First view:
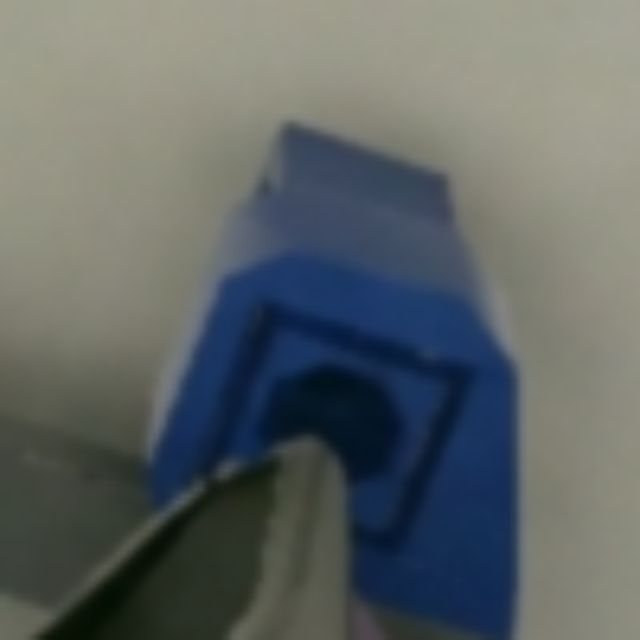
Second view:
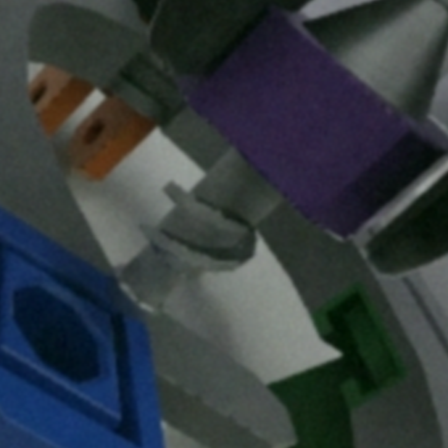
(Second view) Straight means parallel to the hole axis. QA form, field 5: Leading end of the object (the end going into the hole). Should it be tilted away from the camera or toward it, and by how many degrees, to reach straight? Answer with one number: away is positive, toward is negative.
2°
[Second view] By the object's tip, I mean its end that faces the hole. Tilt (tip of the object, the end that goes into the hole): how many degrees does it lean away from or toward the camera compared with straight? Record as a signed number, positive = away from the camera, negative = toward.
-2°
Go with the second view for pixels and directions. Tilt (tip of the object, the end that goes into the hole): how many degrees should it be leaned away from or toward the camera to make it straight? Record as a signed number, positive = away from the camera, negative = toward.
2°
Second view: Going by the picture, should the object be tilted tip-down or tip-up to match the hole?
tip-up
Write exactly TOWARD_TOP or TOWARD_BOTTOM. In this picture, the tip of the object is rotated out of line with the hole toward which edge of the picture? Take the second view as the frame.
TOWARD_BOTTOM
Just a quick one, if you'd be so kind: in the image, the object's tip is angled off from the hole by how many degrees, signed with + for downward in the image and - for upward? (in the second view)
+4°
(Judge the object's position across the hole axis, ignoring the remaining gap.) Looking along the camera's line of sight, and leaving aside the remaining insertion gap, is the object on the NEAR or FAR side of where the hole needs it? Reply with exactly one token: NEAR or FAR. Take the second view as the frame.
FAR
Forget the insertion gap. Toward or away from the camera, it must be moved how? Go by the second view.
Toward the camera
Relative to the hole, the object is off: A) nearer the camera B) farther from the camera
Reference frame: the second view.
B
